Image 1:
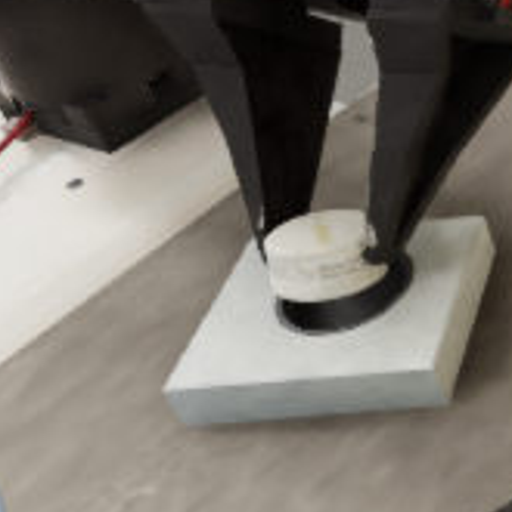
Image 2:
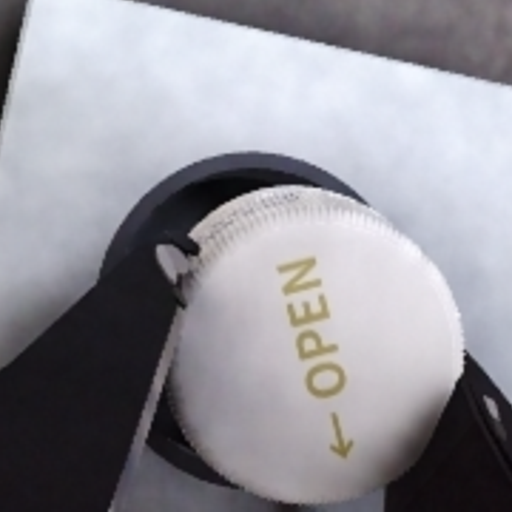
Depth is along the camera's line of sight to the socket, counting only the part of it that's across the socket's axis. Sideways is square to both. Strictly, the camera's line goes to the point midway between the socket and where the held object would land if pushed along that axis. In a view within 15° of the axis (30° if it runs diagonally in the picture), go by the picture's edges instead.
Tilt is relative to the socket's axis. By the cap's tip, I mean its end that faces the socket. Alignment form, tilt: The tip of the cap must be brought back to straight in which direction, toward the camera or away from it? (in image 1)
The tip must be brought back 11° away from the camera.
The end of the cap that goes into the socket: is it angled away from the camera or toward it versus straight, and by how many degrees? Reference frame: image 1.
Toward the camera, 11°
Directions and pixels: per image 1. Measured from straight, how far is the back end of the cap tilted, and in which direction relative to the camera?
11°, away from the camera
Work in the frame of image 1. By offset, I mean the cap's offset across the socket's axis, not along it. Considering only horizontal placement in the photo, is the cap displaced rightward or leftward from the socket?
It's displaced leftward.
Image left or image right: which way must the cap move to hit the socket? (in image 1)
Image right
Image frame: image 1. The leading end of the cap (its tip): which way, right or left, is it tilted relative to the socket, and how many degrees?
Left, 12°
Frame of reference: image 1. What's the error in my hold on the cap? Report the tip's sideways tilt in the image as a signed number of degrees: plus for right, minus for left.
-12°
